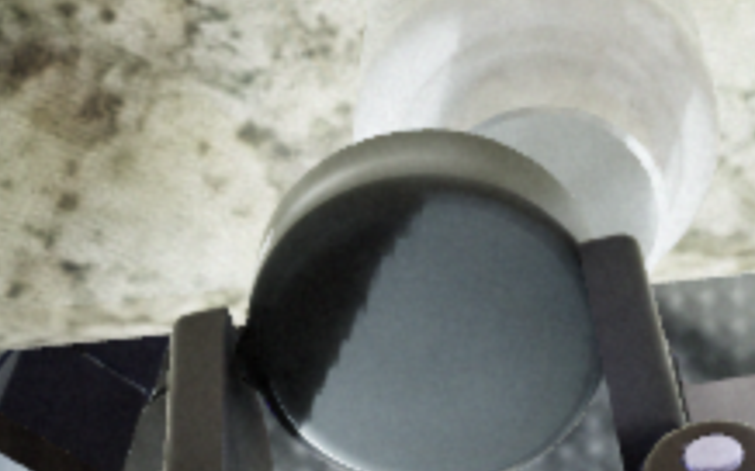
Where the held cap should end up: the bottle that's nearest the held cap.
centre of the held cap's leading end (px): [427, 286]
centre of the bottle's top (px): [542, 221]
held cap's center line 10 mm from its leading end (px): [427, 329]
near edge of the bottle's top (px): [541, 104]
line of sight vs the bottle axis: 27°
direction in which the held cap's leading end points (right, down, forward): [0.03, -0.51, 0.86]
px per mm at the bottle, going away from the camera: 7.1
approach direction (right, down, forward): [0.04, -0.51, 0.86]
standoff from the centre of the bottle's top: 20 mm
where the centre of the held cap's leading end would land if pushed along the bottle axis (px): [430, 208]
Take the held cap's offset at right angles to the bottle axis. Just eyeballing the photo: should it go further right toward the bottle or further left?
It should go further right.
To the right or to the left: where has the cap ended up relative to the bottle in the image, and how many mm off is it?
To the left, 14 mm
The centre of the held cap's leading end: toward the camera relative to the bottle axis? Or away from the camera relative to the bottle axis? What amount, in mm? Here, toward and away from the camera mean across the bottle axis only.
toward, 2 mm
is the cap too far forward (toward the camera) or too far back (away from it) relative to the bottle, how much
too far forward, 2 mm
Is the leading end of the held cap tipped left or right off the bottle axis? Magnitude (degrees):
left, 1°
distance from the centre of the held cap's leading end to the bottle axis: 14 mm
